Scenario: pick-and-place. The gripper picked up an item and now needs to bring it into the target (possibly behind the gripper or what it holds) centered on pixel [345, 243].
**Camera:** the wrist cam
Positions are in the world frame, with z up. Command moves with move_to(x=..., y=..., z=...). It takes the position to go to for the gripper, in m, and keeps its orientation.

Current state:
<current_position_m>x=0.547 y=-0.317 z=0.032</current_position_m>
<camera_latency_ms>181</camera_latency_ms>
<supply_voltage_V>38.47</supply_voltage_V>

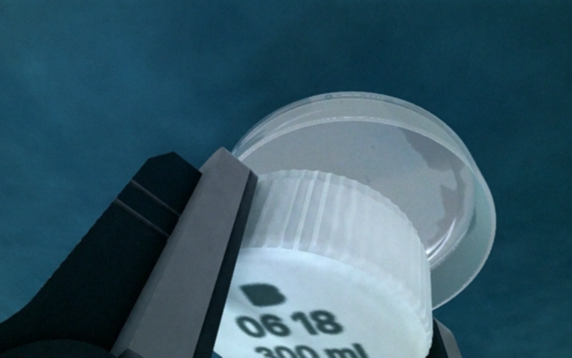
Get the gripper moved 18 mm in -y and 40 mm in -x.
move_to(x=0.507, y=-0.335, z=0.032)

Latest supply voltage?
38.47 V
